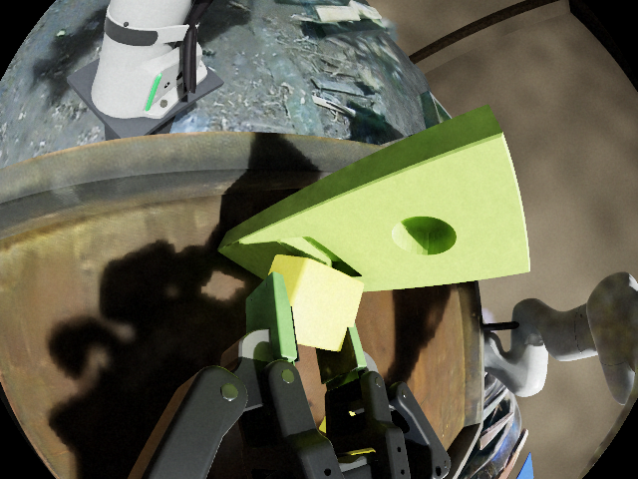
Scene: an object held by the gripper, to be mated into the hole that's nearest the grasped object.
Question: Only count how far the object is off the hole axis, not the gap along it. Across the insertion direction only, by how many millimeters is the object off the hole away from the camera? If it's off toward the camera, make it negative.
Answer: -2.1 mm
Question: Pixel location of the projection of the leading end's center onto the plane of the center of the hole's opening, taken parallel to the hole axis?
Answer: [324, 258]
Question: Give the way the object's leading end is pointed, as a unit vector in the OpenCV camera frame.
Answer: [0.27, -0.92, 0.30]
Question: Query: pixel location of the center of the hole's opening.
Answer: [319, 259]
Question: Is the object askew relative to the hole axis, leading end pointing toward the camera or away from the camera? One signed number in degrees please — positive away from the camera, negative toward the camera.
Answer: -12
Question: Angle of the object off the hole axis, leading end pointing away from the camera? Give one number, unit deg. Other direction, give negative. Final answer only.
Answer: -12
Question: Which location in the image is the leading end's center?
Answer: [321, 268]
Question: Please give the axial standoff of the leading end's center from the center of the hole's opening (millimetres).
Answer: 5.2 mm
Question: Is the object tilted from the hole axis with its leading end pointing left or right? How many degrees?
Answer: left, 3°
